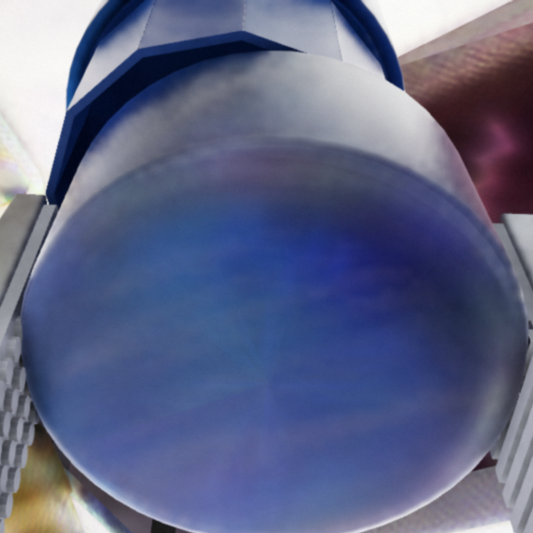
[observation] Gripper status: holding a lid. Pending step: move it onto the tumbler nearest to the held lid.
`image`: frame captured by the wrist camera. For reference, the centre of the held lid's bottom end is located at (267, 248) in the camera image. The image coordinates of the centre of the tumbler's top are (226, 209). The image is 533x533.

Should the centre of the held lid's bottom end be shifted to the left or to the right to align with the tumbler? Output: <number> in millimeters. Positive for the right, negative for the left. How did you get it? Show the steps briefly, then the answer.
Leading end at (267, 248), tumbler at (226, 209)
Gap along the axis ≈ 3.1 mm
Pushed straight on, it lands at (267, 237)
Its miss has a component of 42.4 px to the right
Scale that way ≈ 6.05 px/mm
Offset = 42.4 / 6.05 = 7.0 mm
=> -7.0
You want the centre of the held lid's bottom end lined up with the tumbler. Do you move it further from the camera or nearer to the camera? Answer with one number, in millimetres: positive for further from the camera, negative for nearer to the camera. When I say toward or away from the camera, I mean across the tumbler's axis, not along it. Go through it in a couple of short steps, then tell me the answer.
Leading end at (267, 248), tumbler at (226, 209)
Gap along the axis ≈ 3.1 mm
Pushed straight on, it lands at (267, 237)
Its miss has a component of 26.8 px further from the camera
Scale that way ≈ 5.12 px/mm
Offset = 26.8 / 5.12 = 5.2 mm
=> -5.2
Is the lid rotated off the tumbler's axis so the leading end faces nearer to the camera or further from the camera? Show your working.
If it were straight, the lid would be seen about 34° from end-on
It's seen about 31° from end-on
Its tail end leans 34 - 31 = 3° nearer to the camera, so its leading end points further from the camera
=> further
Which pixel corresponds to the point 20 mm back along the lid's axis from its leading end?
(267, 319)
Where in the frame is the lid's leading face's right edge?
(472, 256)
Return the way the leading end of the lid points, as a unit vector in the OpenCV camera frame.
[0.07, -0.54, 0.84]
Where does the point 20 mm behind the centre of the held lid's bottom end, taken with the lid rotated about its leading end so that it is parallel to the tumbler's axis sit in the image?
(266, 325)
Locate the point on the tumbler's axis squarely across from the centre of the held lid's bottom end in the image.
(225, 219)
